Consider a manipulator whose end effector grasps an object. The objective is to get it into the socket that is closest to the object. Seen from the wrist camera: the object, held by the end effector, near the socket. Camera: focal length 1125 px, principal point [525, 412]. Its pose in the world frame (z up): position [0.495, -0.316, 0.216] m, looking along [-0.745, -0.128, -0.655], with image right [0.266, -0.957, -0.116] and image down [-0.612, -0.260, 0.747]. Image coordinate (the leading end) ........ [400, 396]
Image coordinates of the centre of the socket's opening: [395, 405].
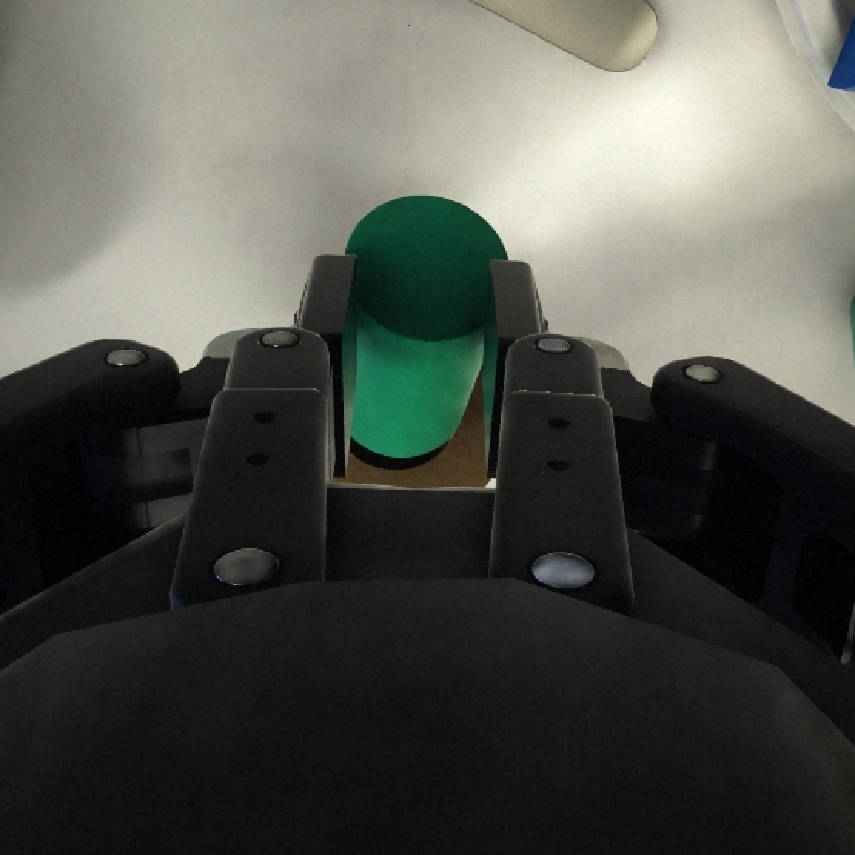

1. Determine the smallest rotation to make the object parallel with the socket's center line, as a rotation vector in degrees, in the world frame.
[1, -12, -2]
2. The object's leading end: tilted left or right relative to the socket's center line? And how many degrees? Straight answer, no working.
left, 1 degree
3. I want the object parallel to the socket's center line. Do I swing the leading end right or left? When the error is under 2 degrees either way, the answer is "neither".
neither
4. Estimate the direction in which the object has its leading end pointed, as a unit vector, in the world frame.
[-0.95, -0.04, -0.30]
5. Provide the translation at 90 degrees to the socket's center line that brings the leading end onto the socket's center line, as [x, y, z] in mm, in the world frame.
[-0.2, 0.3, 0.3]
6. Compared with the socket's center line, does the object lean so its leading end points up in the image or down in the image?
down
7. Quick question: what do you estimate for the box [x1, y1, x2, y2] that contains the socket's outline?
[329, 342, 460, 470]
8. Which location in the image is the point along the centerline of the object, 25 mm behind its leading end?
[410, 348]
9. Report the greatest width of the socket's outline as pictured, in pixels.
131 px
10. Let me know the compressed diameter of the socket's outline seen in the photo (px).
127 px
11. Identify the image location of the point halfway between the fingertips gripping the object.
[424, 314]
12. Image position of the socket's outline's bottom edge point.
[394, 470]
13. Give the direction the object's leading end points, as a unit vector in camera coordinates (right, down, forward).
[-0.18, 0.36, 0.91]
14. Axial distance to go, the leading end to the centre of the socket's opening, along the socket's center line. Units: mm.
Unclear from nearly end-on: roughly 0 to 22 mm. A side view would settle it.
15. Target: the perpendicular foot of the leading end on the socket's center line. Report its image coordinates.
[398, 398]
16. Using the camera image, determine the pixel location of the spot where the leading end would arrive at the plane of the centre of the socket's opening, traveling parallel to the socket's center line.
[397, 404]
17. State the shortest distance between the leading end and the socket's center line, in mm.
0.5 mm
